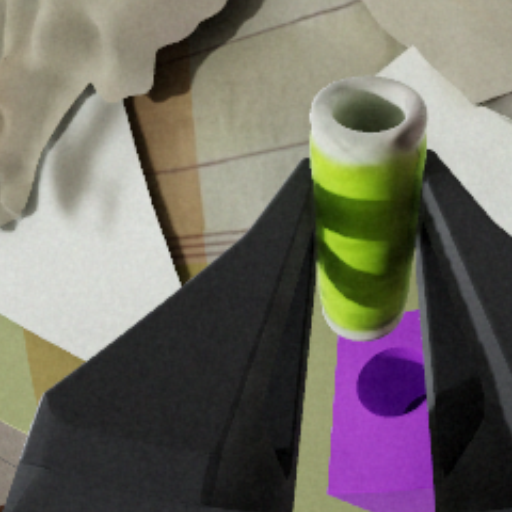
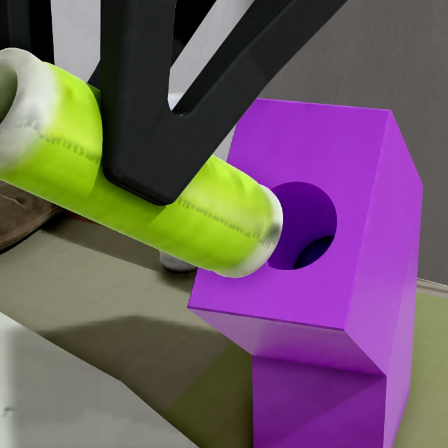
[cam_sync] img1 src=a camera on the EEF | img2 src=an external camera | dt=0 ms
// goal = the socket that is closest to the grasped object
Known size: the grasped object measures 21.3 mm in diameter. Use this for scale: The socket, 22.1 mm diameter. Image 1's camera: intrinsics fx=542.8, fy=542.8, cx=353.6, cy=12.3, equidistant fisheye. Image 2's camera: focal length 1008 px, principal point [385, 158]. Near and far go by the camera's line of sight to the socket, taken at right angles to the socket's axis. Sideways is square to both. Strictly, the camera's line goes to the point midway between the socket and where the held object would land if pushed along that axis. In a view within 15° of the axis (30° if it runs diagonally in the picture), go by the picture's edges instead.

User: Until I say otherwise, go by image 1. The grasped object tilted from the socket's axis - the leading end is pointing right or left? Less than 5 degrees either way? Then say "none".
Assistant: left
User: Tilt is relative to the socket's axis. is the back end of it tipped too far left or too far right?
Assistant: right
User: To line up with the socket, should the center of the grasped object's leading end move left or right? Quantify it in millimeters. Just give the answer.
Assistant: left, 6.3 mm
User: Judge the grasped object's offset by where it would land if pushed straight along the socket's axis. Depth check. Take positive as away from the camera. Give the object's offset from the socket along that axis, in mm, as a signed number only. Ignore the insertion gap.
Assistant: +8.7
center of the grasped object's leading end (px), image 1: [363, 309]
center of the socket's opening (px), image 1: [394, 381]
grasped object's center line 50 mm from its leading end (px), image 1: [367, 169]
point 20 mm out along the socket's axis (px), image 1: [368, 353]
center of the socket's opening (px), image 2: [291, 225]
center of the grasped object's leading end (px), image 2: [247, 232]
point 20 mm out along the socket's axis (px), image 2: [266, 194]
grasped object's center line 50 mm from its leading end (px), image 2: [60, 138]
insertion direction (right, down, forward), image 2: [0.19, 0.40, 0.90]
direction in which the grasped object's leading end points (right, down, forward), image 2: [0.55, 0.38, 0.74]
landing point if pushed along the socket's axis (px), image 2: [280, 268]
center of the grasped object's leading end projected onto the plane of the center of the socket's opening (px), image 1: [395, 348]
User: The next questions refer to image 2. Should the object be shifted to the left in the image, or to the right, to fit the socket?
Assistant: It should be shifted to the right.
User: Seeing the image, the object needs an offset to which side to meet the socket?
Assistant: The right
